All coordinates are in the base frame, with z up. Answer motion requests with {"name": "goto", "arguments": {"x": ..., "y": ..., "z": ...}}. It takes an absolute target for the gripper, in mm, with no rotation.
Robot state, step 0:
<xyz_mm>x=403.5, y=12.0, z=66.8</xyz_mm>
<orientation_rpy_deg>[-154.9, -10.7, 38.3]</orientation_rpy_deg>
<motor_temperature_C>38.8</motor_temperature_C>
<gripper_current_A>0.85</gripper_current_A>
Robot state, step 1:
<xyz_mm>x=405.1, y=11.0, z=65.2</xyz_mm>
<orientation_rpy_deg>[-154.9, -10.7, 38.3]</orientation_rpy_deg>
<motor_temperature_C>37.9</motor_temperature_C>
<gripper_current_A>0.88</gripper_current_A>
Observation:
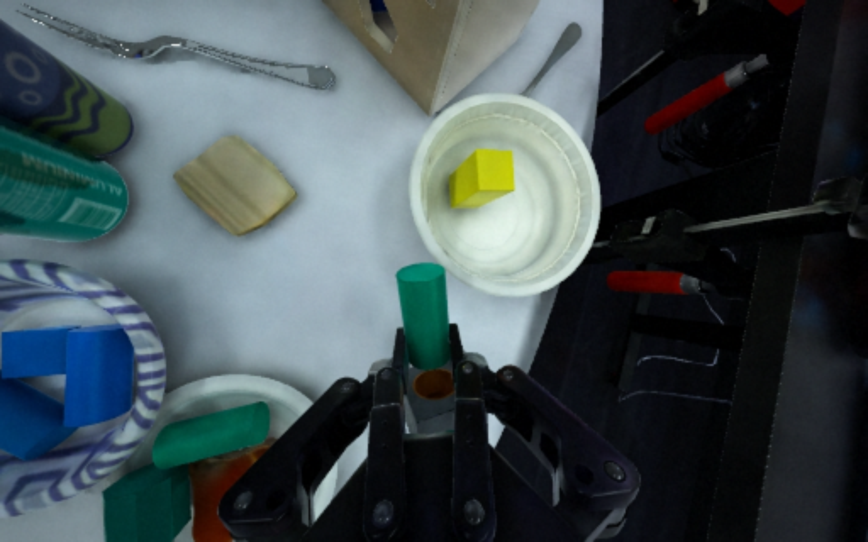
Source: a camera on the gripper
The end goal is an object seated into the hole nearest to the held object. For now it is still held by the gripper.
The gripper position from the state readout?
x=405.1, y=11.0, z=65.2
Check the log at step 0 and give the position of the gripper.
x=403.5, y=12.0, z=66.8
